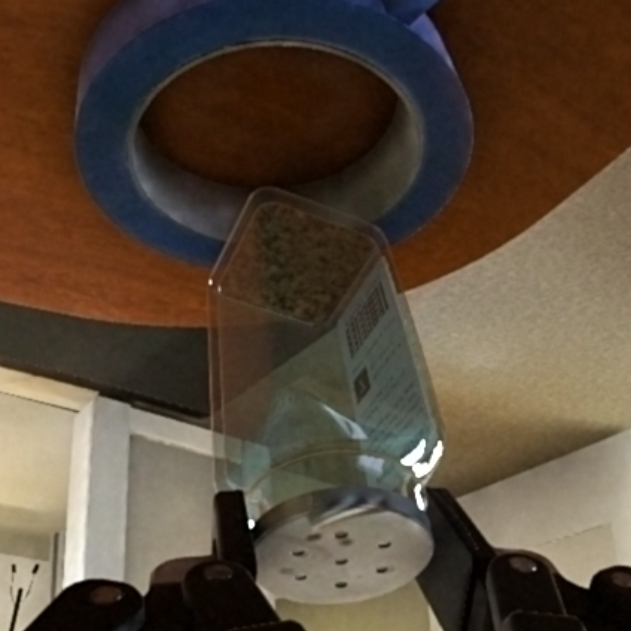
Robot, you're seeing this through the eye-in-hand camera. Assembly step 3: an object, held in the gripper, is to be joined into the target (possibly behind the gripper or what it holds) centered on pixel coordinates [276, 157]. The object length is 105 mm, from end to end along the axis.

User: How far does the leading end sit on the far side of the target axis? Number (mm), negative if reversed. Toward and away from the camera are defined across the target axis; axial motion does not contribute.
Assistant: 33.1
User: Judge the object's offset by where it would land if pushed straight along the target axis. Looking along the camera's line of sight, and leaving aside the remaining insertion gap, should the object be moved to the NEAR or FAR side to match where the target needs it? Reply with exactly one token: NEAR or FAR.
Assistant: NEAR
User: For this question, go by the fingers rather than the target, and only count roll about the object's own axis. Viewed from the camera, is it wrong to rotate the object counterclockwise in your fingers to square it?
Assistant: No
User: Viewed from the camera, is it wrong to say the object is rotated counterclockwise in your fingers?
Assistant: Yes
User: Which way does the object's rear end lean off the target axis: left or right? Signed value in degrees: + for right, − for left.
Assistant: 2
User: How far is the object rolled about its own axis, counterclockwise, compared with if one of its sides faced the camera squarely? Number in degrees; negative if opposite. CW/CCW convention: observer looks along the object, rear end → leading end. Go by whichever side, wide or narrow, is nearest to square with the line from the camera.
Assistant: -33
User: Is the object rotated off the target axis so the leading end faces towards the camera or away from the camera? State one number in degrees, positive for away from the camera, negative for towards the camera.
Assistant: 14
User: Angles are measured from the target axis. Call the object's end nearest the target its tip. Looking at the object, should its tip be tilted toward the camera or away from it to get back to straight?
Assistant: toward
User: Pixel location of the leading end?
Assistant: [293, 256]
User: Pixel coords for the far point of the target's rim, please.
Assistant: [286, 247]
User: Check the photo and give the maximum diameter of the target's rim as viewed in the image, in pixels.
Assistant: 284
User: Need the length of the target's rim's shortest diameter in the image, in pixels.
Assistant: 200
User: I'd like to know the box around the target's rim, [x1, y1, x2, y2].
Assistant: [133, 45, 416, 246]
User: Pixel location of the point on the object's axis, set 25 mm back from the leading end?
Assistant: [302, 308]
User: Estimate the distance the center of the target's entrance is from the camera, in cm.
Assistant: 20.9 cm
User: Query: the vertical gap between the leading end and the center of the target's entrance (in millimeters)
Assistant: 8.6
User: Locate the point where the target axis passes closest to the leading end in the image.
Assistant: [278, 179]
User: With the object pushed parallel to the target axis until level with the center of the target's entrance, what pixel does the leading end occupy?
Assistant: [291, 235]
